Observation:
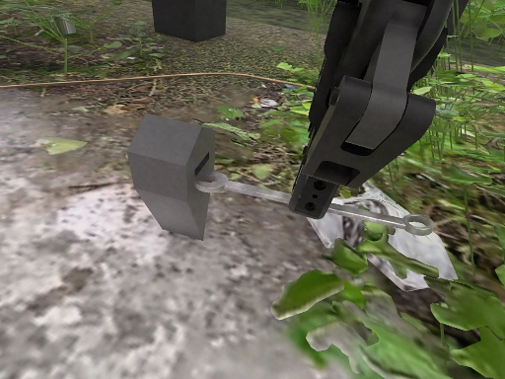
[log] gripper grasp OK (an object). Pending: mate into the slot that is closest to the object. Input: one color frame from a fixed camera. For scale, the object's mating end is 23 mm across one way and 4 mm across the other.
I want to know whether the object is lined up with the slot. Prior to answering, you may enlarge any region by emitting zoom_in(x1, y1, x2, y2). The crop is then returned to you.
zoom_in(150, 110, 310, 270)
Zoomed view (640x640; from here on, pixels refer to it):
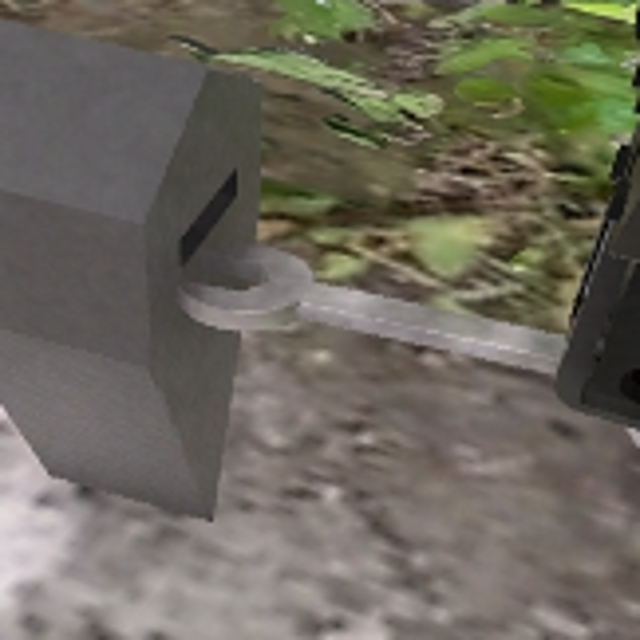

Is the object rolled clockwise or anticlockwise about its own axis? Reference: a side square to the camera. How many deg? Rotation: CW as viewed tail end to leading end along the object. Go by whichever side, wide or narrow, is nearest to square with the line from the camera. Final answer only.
anticlockwise, 32°

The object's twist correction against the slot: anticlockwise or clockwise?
The twist correction is anticlockwise.

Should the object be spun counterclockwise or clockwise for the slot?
Counterclockwise

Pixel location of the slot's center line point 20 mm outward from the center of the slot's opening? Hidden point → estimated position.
[318, 243]

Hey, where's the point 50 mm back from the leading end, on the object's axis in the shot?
[480, 337]

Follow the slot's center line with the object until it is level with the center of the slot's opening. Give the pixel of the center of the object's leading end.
[177, 270]

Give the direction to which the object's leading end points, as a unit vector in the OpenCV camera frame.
[-0.97, -0.21, 0.15]

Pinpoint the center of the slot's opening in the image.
[209, 216]

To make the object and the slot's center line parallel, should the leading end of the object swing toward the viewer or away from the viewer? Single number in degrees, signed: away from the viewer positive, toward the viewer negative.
0

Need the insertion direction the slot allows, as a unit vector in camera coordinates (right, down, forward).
[-0.96, -0.24, 0.14]

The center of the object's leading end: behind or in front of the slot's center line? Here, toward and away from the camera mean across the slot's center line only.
in front

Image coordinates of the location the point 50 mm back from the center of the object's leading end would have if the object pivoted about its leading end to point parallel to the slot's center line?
[478, 346]

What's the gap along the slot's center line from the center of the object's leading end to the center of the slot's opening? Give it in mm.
2.1 mm

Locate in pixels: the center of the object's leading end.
[188, 273]
